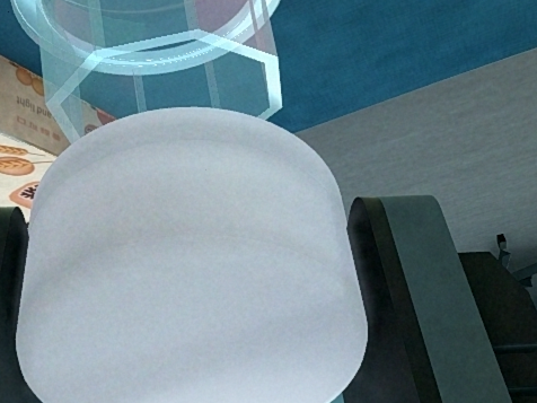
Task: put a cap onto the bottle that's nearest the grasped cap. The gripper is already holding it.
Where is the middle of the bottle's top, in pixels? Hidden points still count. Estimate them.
(169, 106)

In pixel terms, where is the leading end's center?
(188, 230)

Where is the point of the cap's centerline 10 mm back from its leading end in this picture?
(192, 306)

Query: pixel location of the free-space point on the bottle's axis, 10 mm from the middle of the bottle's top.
(182, 188)

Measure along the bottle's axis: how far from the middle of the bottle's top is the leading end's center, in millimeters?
15 mm

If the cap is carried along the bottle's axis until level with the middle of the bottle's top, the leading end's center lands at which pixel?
(170, 106)

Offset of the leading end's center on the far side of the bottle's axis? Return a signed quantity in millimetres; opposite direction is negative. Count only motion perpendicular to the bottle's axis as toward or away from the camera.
0

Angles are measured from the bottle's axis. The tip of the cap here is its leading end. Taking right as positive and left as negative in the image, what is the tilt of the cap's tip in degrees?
4°

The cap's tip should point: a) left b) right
a

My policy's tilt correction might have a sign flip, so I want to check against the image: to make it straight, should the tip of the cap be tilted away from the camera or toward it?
The tip should be tilted toward the camera.

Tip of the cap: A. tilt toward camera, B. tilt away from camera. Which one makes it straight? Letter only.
A
